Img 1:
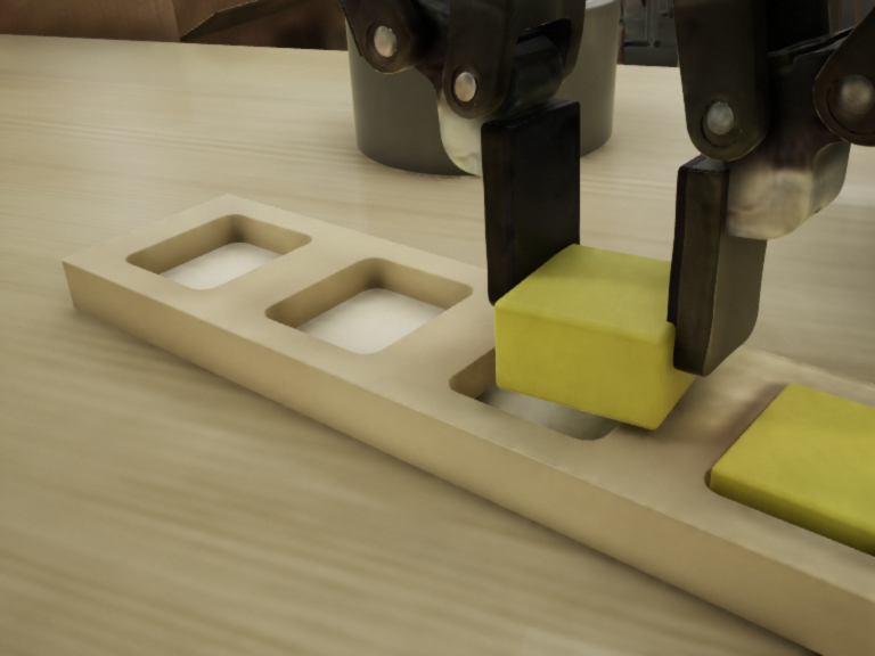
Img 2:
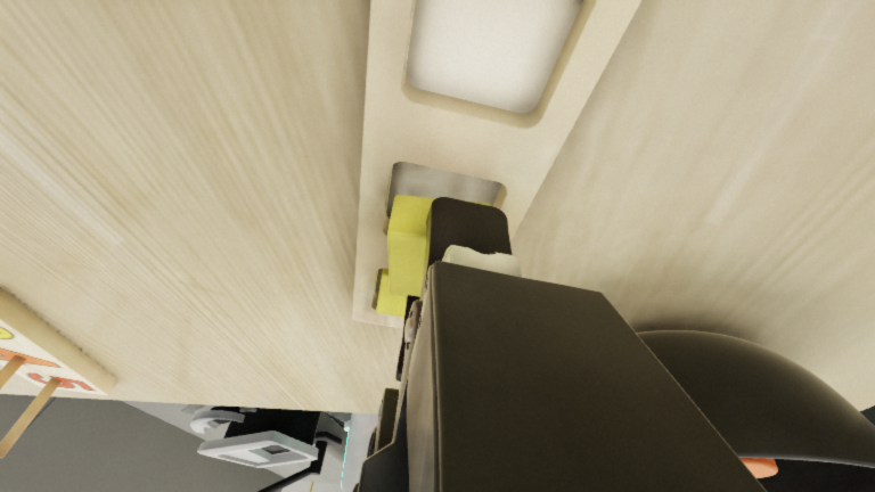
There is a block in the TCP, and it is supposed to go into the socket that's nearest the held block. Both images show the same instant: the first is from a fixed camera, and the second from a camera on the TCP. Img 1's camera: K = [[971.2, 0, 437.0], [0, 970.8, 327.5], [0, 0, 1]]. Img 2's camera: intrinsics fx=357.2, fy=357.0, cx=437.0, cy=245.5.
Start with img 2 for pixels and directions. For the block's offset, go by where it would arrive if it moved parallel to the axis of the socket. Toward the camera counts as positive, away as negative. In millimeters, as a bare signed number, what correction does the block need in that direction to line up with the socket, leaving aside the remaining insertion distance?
7.5
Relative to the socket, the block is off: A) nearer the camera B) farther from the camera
B
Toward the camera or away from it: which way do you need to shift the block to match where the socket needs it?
Toward
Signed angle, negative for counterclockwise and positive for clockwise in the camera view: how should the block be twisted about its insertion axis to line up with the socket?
7°
